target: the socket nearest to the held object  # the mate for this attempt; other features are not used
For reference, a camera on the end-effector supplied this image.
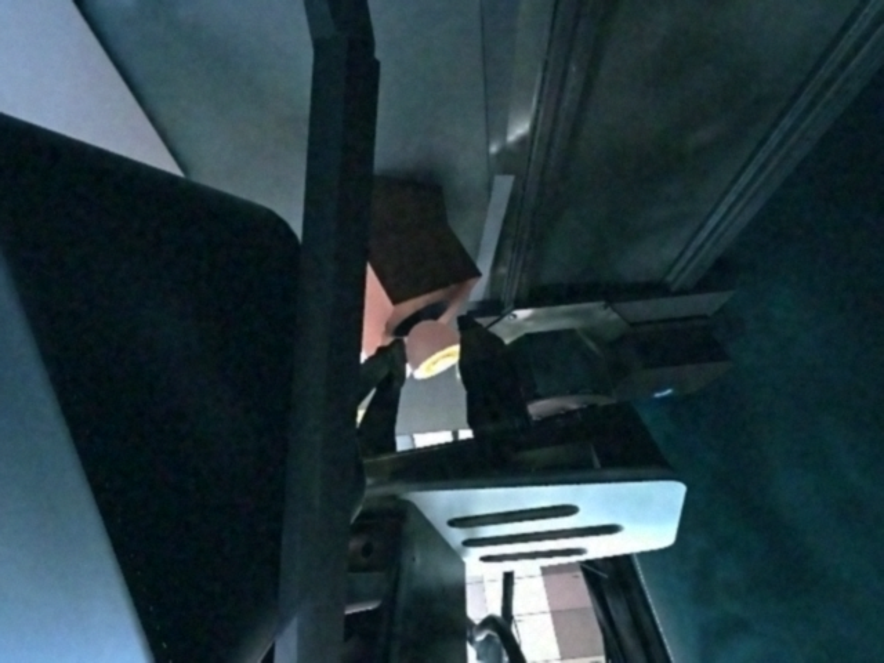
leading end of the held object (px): [419, 325]
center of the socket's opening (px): [421, 320]
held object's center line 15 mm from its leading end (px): [430, 343]
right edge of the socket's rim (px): [448, 304]
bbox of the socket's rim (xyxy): [393, 302, 447, 337]
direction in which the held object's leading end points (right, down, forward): [-0.48, -0.79, 0.37]
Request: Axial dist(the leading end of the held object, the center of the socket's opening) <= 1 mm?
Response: yes
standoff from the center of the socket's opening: 0.8 mm
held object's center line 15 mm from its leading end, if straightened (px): [430, 344]
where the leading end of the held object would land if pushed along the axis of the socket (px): [418, 324]
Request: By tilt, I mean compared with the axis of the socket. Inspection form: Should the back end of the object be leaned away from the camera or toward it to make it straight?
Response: The back end should be leaned 9° away from the camera.
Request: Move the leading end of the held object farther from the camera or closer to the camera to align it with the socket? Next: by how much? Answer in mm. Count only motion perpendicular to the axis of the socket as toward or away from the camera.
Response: Unclear from this view: somewhere between 7.0 mm closer and 6.0 mm farther. I'd look again from closer, or from another side.
